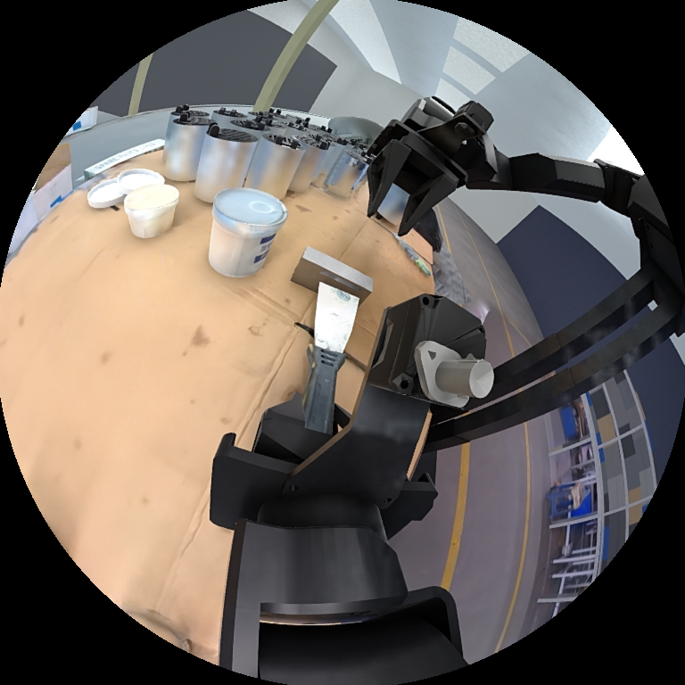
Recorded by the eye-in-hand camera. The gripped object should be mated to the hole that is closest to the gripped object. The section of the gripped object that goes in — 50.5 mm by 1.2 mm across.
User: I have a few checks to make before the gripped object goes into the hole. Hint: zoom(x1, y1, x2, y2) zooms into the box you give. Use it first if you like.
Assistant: zoom(200, 240, 430, 470)
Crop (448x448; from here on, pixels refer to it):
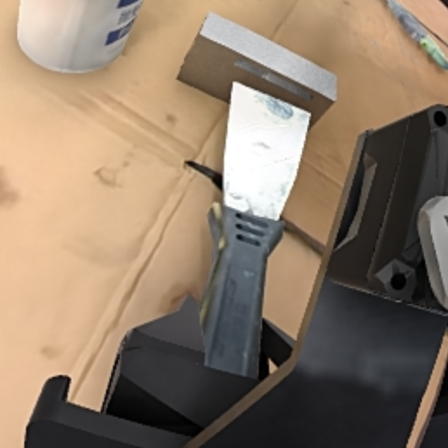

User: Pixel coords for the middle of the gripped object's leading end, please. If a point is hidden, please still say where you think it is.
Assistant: (272, 97)

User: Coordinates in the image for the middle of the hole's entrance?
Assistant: (275, 80)

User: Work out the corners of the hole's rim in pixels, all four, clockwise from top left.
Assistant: (237, 57), (314, 96), (309, 101), (234, 64)

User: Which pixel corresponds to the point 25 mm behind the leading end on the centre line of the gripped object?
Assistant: (267, 123)

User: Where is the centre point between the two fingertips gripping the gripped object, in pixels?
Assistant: (222, 319)

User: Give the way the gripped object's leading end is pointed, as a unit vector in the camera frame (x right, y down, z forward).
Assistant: [0.11, -0.74, 0.67]

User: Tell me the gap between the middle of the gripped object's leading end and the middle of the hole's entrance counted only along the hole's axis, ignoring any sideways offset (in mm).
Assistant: 17.8

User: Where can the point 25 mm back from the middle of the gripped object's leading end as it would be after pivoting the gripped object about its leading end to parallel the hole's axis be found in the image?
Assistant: (267, 126)

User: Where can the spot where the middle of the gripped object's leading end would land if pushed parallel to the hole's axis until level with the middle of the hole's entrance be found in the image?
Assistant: (275, 79)

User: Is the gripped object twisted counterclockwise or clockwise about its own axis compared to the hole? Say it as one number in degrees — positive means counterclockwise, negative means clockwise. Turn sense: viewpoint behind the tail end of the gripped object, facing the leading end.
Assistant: +6

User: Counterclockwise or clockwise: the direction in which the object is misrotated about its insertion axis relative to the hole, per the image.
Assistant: counterclockwise

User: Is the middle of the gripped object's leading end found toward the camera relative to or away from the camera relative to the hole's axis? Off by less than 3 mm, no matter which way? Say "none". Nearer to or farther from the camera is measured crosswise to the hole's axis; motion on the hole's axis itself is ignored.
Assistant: none

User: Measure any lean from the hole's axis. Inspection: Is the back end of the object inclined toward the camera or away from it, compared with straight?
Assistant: The back end is inclined 5° toward the camera.

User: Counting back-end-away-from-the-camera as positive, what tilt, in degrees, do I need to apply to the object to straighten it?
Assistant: 5 degrees
